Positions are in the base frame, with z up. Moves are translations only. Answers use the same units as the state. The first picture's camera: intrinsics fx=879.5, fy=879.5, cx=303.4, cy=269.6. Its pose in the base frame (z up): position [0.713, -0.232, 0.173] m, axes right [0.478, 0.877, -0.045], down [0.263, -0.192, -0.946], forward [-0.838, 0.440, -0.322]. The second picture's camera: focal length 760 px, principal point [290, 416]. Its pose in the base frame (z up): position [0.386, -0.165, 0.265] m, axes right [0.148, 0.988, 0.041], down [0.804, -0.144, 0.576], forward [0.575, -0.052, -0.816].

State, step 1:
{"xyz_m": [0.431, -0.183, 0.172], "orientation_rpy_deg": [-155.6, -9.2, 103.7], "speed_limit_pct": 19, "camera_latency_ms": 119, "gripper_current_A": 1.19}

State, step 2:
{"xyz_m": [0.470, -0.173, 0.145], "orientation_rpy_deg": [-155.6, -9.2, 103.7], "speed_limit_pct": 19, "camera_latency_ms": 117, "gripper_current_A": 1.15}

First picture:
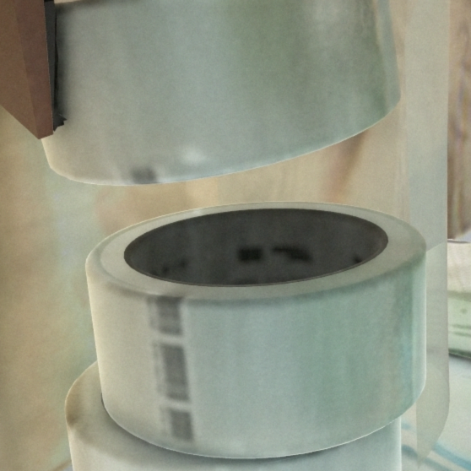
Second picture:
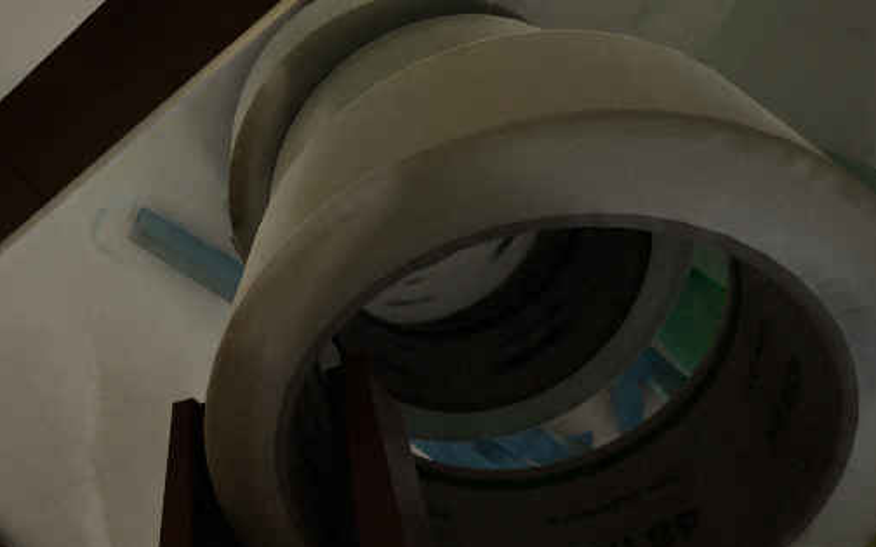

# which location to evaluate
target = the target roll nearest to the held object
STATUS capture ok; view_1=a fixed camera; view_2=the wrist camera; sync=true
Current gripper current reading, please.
1.15 A
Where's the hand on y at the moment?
-0.173 m
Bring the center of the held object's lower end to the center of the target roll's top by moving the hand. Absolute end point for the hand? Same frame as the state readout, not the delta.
[0.478, -0.169, 0.109]
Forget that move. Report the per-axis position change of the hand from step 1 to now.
[0.039, 0.010, -0.027]
